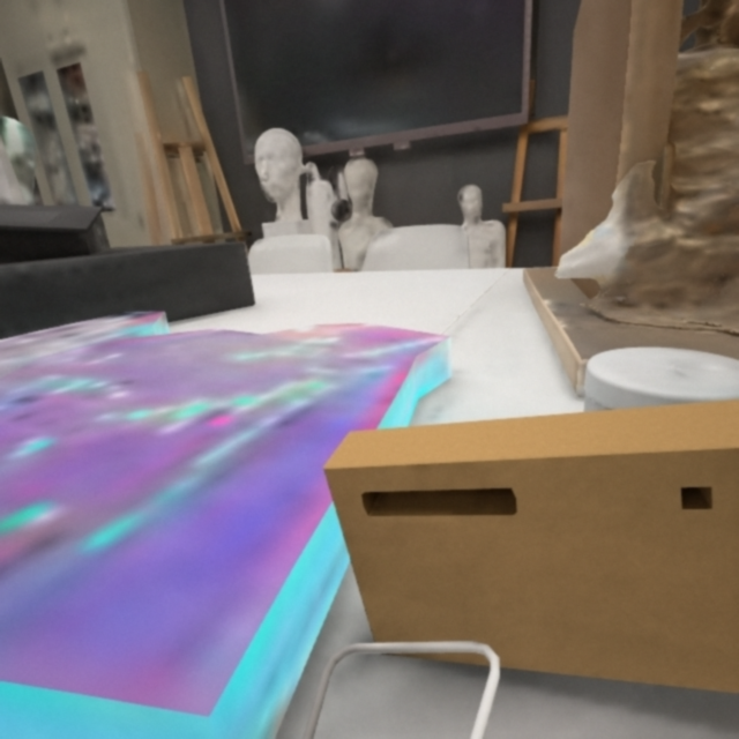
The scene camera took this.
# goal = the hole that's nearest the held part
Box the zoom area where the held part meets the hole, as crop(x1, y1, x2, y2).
crop(300, 349, 690, 739)
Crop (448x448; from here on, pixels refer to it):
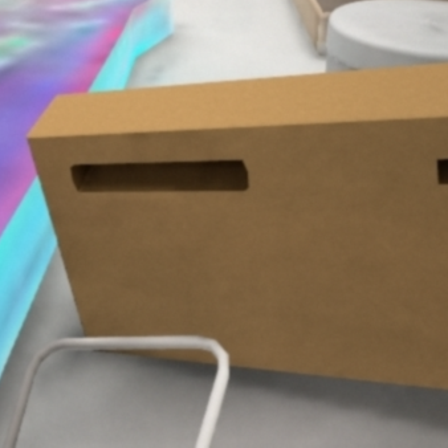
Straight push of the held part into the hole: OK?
Not yet. Tilt the held part's back end 2° right, pivoting on its leading end. Twist it 9° clockwise, as seen from its back end. Move the held part 3 mm left and 5 mm to the near side. Then guide it straight in.
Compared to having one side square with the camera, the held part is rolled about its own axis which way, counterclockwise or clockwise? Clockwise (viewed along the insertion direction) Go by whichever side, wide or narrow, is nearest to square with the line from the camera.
counterclockwise
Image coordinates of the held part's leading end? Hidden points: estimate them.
(128, 338)
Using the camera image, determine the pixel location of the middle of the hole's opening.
(154, 177)
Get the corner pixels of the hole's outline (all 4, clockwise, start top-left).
(68, 164), (245, 159), (250, 190), (75, 192)
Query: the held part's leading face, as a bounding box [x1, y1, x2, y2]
[50, 332, 219, 343]
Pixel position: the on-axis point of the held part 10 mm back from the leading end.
(110, 401)
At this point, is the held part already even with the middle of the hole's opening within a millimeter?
no
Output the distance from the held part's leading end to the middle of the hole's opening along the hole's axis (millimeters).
33 mm
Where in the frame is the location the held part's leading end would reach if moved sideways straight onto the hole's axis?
(118, 309)
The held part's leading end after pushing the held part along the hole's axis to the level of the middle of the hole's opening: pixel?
(161, 199)
